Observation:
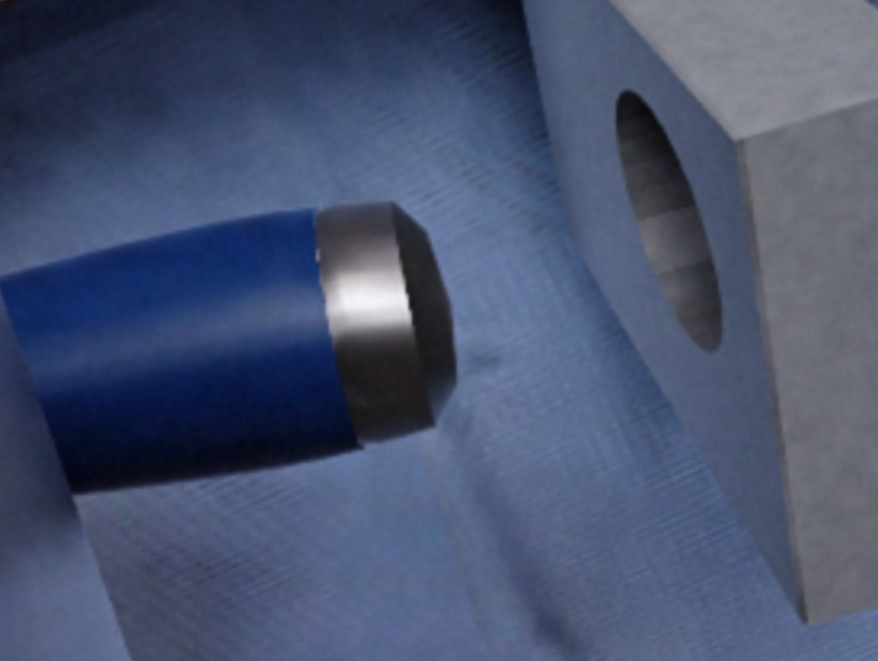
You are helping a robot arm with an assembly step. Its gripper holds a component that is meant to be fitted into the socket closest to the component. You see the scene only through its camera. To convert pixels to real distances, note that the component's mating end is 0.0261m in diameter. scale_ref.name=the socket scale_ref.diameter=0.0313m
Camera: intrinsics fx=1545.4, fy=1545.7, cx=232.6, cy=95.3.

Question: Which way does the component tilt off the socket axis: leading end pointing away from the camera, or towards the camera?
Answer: Towards
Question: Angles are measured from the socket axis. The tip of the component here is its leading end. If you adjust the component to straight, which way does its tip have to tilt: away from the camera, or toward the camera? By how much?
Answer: Away from the camera, 5 degrees
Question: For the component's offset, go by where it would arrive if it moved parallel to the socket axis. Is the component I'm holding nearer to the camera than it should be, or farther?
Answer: It's nearer than it should be.
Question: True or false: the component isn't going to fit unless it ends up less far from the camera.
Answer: False
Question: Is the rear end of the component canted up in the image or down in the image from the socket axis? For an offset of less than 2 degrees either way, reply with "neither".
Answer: Up
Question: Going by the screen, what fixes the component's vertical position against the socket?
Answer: Bring it higher
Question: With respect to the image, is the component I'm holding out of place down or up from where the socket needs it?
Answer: down
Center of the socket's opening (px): x=665, y=220
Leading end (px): x=451, y=304
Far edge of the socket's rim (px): x=638, y=229
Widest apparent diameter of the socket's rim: 276 px
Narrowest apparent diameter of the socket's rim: 63 px
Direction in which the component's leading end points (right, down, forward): [0.97, -0.20, -0.12]
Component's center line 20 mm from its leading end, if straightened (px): x=270, y=358
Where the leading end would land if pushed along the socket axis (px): x=702, y=231
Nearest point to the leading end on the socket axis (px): x=435, y=288
